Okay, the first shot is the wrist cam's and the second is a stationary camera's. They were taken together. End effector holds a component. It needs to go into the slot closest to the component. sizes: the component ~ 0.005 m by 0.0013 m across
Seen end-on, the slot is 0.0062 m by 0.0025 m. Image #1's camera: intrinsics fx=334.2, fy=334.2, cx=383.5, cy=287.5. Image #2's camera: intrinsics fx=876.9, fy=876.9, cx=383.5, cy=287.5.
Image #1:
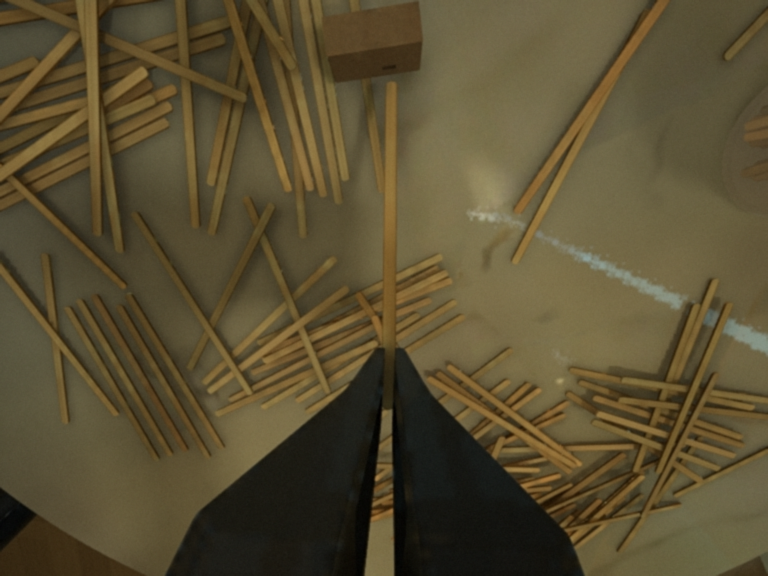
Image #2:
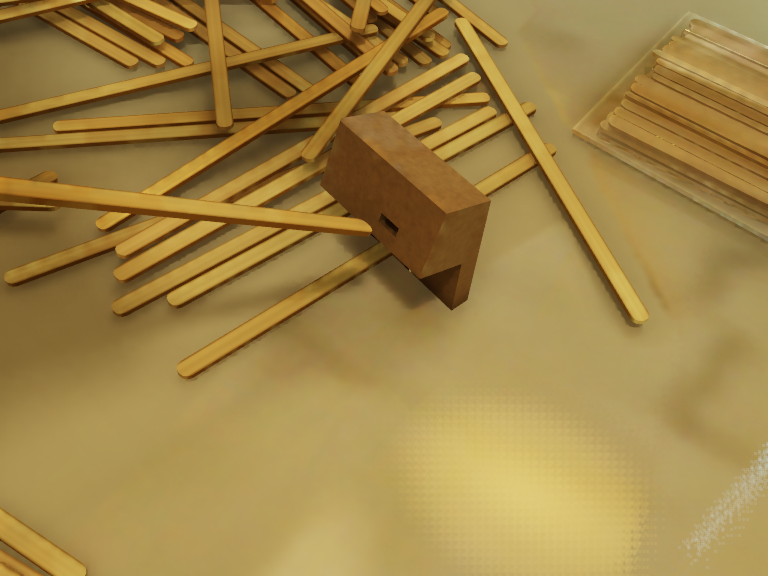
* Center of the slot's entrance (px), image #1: (389, 67)
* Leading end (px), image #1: (391, 82)
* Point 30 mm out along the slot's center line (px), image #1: (397, 137)
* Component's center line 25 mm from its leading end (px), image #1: (391, 134)
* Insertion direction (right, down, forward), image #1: [-0.12, -0.99, -0.05]
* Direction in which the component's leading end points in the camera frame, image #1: [0.01, -0.98, 0.21]
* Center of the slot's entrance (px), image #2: (388, 224)
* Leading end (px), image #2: (368, 228)
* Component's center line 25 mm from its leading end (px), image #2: (285, 219)
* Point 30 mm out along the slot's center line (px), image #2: (288, 254)
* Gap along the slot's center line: 0.0071 m
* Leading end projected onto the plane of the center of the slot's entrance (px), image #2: (390, 221)
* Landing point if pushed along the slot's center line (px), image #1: (389, 65)

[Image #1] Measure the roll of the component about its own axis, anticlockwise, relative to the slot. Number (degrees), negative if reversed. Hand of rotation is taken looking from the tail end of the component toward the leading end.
-2

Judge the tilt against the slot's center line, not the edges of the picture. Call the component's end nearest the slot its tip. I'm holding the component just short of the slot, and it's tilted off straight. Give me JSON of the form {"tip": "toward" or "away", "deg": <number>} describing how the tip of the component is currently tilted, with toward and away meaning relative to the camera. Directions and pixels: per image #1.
{"tip": "away", "deg": 16}

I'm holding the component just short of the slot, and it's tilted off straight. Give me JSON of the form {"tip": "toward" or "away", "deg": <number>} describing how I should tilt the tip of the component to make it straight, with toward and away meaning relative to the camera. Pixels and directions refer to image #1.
{"tip": "toward", "deg": 16}

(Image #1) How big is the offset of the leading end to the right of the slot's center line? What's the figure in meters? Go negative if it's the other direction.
0.0002

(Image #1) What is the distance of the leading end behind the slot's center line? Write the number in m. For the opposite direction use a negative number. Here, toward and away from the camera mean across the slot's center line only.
-0.0011

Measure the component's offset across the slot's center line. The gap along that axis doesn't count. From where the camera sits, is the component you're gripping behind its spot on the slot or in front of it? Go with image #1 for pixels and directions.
In front

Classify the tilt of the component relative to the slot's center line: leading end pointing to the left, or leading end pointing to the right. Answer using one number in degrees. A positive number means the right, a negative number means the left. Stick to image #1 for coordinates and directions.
6

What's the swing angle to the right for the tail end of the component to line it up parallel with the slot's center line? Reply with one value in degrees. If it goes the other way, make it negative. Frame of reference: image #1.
6

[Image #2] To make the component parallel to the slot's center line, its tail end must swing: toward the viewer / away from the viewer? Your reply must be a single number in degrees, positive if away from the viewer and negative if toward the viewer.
7

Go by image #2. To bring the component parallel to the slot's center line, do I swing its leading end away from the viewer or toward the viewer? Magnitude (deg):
7° toward

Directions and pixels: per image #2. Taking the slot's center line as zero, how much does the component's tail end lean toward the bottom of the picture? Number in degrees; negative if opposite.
-15

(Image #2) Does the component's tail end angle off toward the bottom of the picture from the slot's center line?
No
